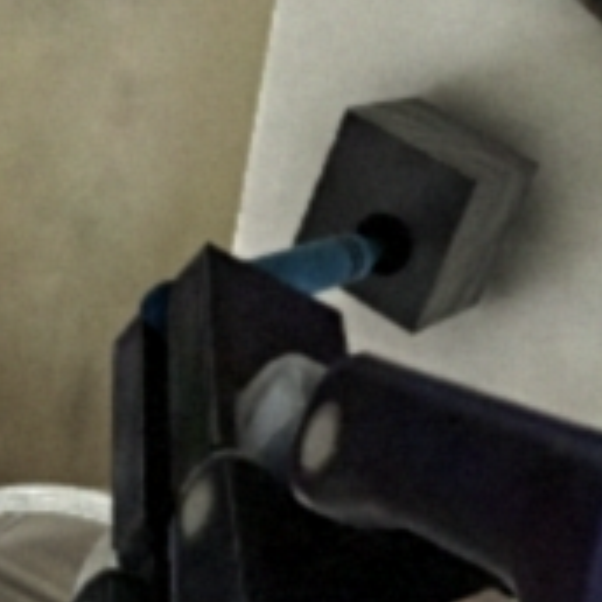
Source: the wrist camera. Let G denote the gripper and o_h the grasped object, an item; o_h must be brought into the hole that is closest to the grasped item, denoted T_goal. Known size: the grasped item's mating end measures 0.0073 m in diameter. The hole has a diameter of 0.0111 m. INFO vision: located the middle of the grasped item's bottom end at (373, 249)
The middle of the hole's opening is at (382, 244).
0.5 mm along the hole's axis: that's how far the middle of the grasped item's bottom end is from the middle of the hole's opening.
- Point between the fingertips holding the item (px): (231, 328)
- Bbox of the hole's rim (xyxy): [354, 212, 411, 275]
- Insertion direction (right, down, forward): [0.50, -0.07, 0.86]
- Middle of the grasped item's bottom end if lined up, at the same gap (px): (381, 244)
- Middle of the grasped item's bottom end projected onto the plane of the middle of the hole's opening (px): (374, 249)
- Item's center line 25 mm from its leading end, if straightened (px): (297, 275)
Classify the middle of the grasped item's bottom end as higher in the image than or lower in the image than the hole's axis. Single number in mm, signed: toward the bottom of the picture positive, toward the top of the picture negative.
0
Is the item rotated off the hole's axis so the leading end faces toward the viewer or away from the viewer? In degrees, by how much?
11.3° away
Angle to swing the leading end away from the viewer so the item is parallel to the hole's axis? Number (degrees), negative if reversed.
-11.3
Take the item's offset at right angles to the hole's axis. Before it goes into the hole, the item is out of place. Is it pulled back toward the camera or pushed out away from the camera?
Pushed out
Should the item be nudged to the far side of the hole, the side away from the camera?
No
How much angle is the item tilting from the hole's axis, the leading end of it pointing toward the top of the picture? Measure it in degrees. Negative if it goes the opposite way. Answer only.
-0.5
